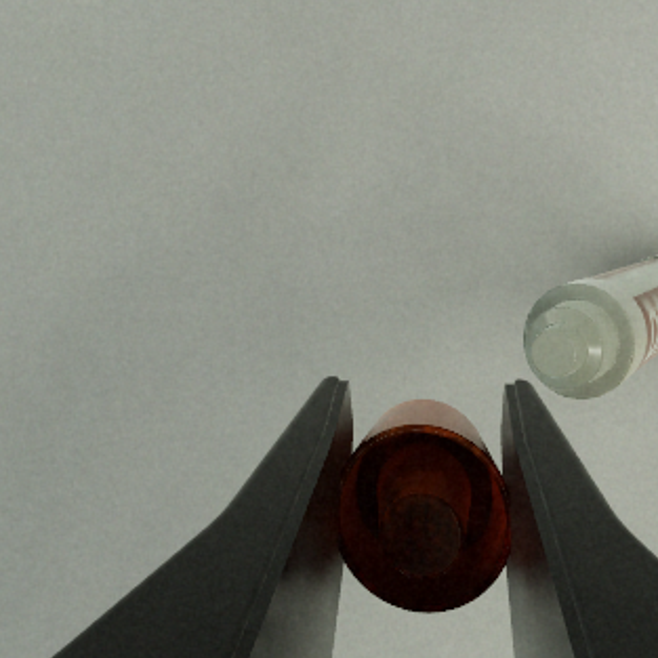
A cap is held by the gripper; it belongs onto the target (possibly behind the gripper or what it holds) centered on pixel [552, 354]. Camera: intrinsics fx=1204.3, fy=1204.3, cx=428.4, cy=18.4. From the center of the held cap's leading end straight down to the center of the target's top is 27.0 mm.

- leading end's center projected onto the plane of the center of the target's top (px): x=486, y=421

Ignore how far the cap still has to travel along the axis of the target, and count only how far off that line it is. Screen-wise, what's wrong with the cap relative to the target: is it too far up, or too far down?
It's too far down on the screen.
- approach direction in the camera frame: [0.31, 0.14, 0.94]
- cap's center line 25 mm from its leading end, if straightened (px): x=348, y=512
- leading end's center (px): x=426, y=461
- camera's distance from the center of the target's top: 17.5 cm

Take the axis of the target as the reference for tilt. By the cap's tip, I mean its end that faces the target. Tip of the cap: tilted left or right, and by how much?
Left by 14°

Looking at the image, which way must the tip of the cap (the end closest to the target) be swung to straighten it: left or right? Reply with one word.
right
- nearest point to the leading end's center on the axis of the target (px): x=504, y=382
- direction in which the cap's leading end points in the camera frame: [0.07, 0.07, 1.00]
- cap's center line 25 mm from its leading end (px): x=407, y=536

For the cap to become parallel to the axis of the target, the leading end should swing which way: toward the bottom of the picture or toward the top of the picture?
down

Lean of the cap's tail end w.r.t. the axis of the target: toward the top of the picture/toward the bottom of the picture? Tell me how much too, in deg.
down, 4°
